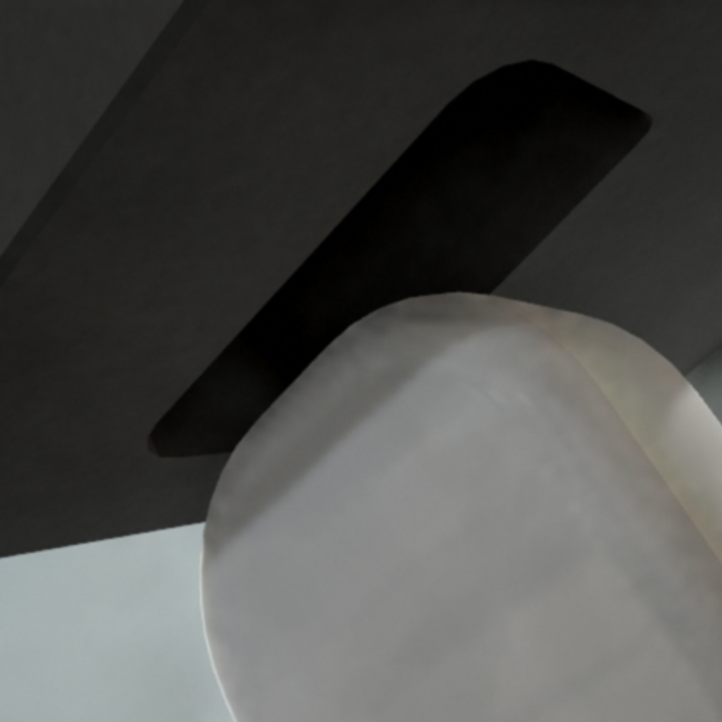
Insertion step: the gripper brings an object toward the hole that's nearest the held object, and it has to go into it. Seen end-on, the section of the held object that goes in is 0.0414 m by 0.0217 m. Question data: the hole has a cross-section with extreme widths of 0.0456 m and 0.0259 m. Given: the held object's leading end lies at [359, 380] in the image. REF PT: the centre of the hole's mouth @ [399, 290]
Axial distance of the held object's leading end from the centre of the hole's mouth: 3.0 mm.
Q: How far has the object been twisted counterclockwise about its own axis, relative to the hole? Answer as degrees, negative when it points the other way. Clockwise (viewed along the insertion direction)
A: -1
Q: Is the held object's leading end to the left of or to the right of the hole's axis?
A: left
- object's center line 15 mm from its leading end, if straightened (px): [449, 531]
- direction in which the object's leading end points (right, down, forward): [-0.51, -0.78, 0.37]
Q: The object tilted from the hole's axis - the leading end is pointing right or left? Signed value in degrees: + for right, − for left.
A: 0
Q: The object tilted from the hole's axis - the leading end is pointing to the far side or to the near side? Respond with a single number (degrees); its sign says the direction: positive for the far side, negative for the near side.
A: 4
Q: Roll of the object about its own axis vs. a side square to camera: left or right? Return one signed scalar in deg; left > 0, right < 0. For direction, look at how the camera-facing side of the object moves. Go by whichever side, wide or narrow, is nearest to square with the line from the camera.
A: 33
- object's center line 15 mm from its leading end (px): [446, 529]
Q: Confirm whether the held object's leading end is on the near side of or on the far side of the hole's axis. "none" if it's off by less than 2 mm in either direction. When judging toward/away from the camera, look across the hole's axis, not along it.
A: far side
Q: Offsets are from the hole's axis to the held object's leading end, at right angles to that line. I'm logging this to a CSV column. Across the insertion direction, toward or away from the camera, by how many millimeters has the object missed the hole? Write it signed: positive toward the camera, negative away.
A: -4.7
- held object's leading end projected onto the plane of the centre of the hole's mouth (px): [342, 352]
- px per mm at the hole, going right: 12.3
